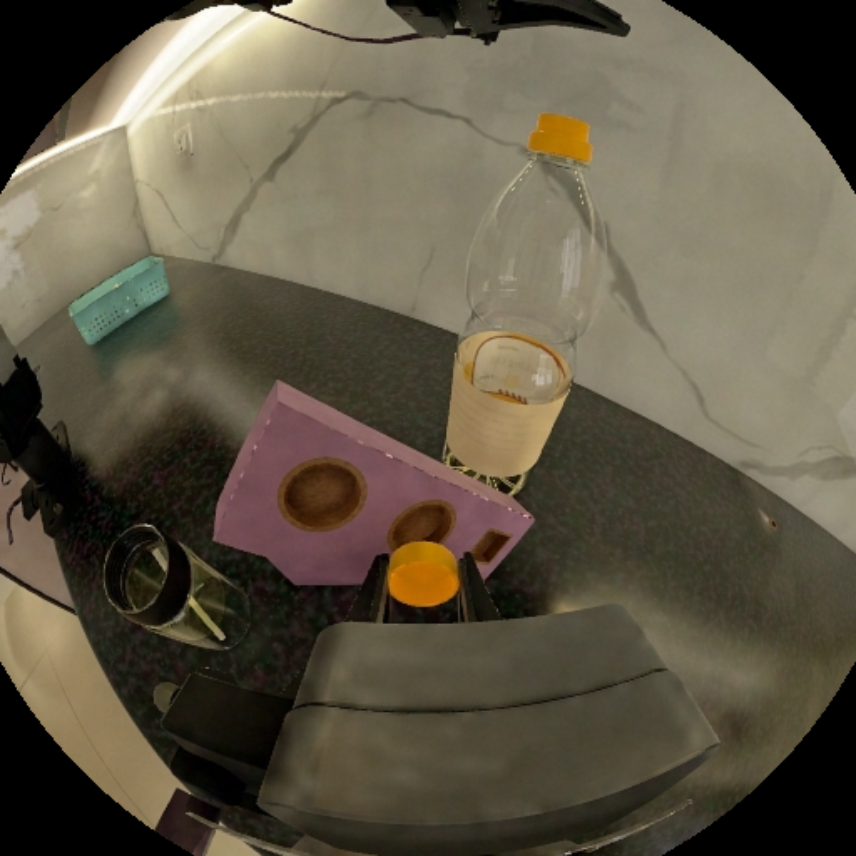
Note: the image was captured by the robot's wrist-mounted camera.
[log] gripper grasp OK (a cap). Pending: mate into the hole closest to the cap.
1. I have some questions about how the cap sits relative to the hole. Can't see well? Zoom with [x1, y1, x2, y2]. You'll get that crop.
[310, 440, 500, 630]
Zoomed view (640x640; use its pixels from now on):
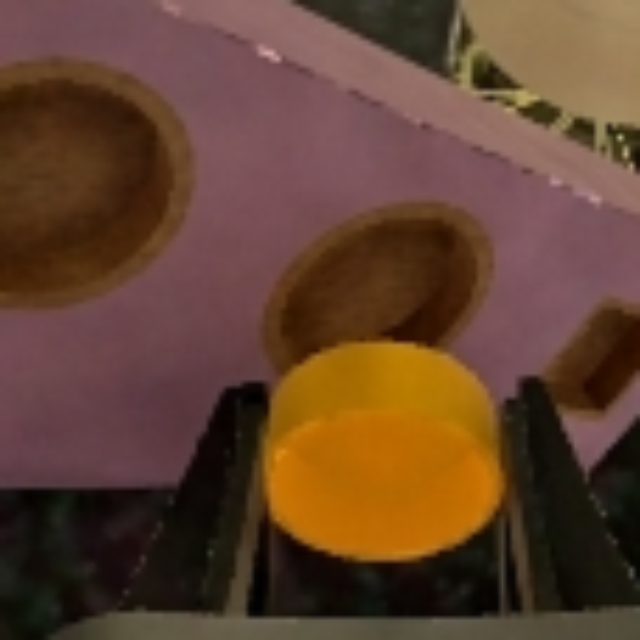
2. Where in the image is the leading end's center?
(381, 416)
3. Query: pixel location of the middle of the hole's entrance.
(381, 303)
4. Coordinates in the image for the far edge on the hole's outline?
(414, 359)
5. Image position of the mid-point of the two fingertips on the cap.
(384, 415)
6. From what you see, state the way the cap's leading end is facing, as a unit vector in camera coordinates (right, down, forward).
[0.00, -0.39, 0.92]
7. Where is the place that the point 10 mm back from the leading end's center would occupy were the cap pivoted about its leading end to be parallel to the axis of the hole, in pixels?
(415, 472)
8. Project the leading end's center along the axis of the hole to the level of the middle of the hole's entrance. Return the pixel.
(322, 316)
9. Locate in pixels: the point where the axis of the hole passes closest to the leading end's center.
(444, 399)
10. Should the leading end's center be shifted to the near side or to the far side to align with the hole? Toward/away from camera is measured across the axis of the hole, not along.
Far side
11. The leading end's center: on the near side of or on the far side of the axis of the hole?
Near side
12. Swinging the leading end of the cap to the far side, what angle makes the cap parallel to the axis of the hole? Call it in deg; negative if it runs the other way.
-13
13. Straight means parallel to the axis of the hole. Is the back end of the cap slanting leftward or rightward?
It slants leftward.
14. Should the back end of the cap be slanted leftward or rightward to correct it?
It should be slanted rightward.
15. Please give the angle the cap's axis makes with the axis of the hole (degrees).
25
